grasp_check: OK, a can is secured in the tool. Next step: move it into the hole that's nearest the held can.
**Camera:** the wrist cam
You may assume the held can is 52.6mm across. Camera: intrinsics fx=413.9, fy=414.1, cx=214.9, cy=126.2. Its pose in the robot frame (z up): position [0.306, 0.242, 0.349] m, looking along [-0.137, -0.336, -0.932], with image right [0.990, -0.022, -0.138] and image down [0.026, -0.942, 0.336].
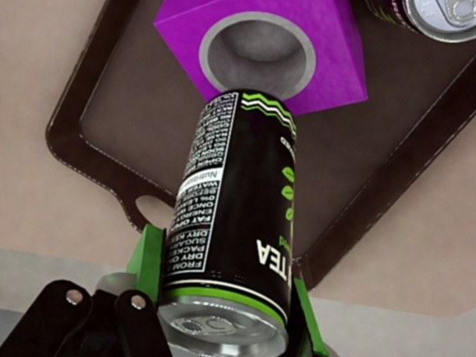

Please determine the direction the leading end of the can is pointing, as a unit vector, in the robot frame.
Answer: [0.04, 0.41, -0.91]

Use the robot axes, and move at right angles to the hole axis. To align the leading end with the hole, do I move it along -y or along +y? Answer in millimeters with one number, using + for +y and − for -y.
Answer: 18.4

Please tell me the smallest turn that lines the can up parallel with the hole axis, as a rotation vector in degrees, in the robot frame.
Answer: [4, -1, 0]

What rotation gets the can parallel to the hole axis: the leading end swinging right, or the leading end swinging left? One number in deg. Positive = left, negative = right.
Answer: -0.4

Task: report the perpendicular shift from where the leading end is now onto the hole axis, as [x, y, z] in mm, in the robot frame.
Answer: [2.0, 18.4, 10.0]

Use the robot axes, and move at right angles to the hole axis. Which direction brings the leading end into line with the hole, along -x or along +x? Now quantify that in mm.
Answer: 2.0 mm +x

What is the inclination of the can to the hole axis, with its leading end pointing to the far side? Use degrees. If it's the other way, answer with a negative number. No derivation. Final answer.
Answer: 4.1

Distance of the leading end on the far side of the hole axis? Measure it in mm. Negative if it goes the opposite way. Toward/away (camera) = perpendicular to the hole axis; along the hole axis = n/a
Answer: 21.0

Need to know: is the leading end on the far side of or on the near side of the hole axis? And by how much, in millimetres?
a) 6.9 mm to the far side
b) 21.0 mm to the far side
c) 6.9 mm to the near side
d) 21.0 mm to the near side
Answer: b
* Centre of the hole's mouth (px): (256, 62)
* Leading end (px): (248, 114)
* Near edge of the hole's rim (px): (263, 20)
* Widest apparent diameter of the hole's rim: 99 px
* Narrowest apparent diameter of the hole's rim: 78 px
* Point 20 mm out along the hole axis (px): (251, 86)
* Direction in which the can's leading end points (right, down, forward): [0.16, -0.69, 0.71]
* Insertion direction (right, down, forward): [0.17, -0.74, 0.65]

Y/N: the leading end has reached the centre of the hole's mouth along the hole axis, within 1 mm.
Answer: No
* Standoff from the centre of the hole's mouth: 20.6 mm
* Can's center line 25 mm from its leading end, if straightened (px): (243, 148)
